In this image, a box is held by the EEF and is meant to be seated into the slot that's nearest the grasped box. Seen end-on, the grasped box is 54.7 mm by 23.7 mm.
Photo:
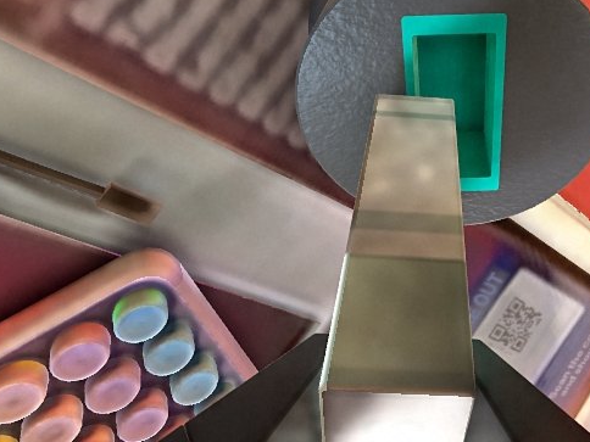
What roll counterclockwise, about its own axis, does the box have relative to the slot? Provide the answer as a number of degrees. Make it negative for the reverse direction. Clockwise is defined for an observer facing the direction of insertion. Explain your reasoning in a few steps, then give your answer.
Across its leading end, its midline runs from (373, 164) to (445, 168)
Matched to the slot, that would run from (373, 167) to (445, 165)
So it's rolled about 7° clockwise
So: -7

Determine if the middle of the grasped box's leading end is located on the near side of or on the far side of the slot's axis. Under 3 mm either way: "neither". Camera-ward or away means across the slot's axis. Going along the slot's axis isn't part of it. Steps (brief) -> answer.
Leading end at (409, 166), slot at (454, 112)
Gap along the axis ≈ 10.9 mm
Pushed straight in, it lands at (411, 146)
Its miss has a component of 34.2 px to the far side
Scale that way ≈ 2.4 px/mm
Offset = 34.2 / 2.4 = 14.3 mm
So: far side

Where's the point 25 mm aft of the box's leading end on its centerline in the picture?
(406, 223)

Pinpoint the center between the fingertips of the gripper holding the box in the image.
(401, 352)

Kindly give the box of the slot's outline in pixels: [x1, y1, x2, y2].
[411, 32, 496, 179]

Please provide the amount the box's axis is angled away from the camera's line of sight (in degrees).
40

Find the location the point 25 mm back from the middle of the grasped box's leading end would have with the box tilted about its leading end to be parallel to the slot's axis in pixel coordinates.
(406, 222)
